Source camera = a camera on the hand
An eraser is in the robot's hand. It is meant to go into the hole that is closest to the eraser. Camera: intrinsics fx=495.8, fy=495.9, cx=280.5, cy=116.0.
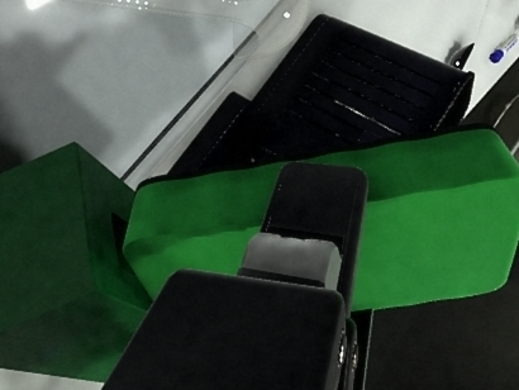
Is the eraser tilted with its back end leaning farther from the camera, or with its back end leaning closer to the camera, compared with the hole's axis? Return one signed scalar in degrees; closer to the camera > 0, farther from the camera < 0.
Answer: 0
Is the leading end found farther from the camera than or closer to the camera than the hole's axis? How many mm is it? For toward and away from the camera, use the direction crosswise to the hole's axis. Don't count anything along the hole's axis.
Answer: 19.4 mm closer
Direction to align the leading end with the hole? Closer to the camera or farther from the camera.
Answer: Farther
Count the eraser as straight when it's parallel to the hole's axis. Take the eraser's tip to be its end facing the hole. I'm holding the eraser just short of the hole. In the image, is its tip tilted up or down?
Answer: Up
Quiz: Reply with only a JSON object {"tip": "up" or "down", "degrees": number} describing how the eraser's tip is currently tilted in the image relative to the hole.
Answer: {"tip": "up", "degrees": 14}
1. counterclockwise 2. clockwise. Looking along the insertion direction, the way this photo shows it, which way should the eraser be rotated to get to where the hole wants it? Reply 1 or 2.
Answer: 1
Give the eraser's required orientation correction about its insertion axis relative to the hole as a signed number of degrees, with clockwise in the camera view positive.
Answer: -15°
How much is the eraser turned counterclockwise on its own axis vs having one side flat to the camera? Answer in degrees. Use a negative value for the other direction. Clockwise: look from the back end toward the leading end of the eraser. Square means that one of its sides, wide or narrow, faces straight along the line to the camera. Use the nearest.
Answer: -34
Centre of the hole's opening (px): (158, 270)
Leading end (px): (154, 266)
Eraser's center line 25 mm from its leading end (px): (237, 253)
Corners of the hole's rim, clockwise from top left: (109, 209), (184, 262), (197, 319), (121, 281)
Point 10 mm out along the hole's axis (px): (185, 258)
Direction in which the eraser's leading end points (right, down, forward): [-0.98, 0.17, 0.04]
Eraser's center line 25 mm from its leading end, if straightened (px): (231, 232)
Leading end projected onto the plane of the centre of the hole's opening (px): (136, 274)
